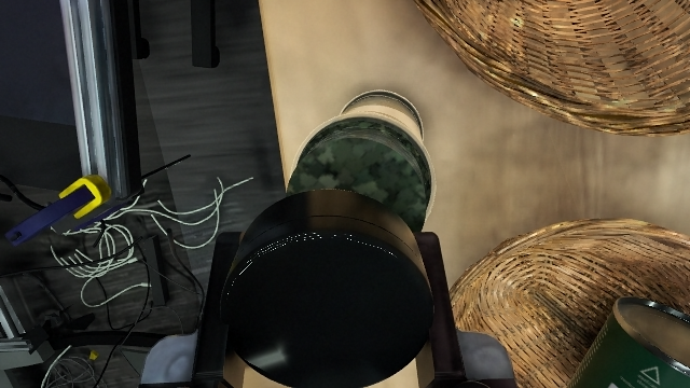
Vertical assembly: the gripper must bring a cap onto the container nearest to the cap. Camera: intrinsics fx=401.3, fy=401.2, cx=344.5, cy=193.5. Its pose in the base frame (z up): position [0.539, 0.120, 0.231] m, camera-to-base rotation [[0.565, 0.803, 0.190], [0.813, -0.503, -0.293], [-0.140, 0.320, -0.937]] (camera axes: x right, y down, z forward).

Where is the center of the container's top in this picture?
(354, 207)

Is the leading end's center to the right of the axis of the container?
no

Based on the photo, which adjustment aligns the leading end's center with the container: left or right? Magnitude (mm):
right, 0.9 mm

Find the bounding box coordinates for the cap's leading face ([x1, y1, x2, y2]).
[237, 188, 420, 336]

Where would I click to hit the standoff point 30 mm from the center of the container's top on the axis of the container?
(338, 255)

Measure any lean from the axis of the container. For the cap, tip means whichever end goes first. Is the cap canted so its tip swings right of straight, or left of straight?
Left

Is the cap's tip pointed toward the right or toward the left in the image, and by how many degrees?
Toward the left, 11°

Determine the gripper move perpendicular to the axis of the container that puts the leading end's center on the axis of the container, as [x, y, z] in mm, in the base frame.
[-8.1, 11.9, 0.0]

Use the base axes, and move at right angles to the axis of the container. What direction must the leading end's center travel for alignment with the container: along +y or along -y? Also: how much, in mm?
+y, 11.9 mm

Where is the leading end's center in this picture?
(329, 270)

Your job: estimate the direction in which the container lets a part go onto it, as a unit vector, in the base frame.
[0.00, 0.00, -1.00]

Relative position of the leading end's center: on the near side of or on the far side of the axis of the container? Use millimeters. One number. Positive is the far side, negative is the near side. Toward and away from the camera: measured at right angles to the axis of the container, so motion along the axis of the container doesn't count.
14.4

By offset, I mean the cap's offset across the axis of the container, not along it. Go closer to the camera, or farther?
Closer.

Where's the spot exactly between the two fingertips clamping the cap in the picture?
(330, 237)

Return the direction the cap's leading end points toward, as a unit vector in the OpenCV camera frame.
[-0.01, -0.45, 0.90]

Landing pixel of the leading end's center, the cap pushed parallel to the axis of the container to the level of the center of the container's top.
(337, 248)

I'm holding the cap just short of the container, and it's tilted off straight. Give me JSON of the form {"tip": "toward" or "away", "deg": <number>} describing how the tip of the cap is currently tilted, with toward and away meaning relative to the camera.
{"tip": "toward", "deg": 5}

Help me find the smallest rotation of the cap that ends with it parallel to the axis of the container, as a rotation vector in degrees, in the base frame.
[3, -11, 0]
